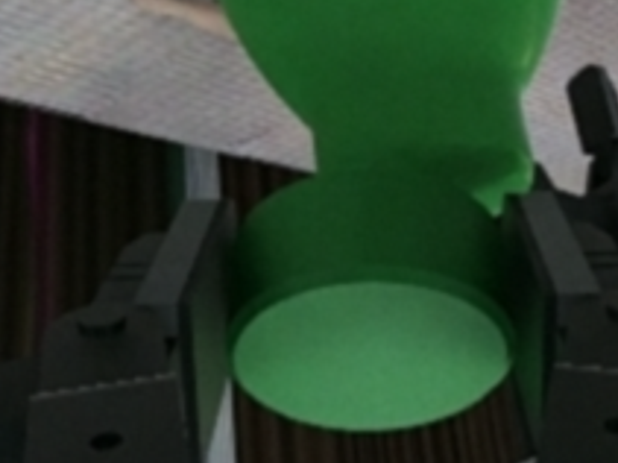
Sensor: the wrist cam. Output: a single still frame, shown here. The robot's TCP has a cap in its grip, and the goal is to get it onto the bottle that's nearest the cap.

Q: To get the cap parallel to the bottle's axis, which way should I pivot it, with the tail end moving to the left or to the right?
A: right

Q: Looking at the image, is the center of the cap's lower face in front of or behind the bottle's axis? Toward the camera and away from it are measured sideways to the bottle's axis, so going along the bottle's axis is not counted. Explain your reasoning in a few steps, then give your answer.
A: Leading end at (370,258), bottle at (429,196)
Gap along the axis ≈ 10.0 mm
Pushed straight on, it lands at (362,196)
Its miss has a component of 9.8 px toward the viewer
Scale that way ≈ 2.53 px/mm
Offset = 9.8 / 2.53 = 3.9 mm
Answer: in front

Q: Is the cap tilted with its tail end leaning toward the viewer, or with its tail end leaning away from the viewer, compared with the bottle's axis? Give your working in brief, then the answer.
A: If it were straight, the cap would be seen about 70° from end-on
It's seen about 53° from end-on
Its tail end leans 70 - 53 = 17° toward the viewer, so its leading end points away from the viewer
Answer: toward

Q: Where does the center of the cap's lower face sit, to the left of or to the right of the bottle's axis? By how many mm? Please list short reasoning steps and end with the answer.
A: Leading end at (370,258), bottle at (429,196)
Gap along the axis ≈ 10.0 mm
Pushed straight on, it lands at (362,196)
Its miss has a component of 65.8 px to the left
Scale that way ≈ 6.51 px/mm
Offset = 65.8 / 6.51 = 10.1 mm
Answer: 10.1 mm left
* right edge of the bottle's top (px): (534,182)
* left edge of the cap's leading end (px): (235,268)
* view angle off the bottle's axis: 68°
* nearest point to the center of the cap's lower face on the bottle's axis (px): (438,257)
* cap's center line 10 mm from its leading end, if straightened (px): (378,324)
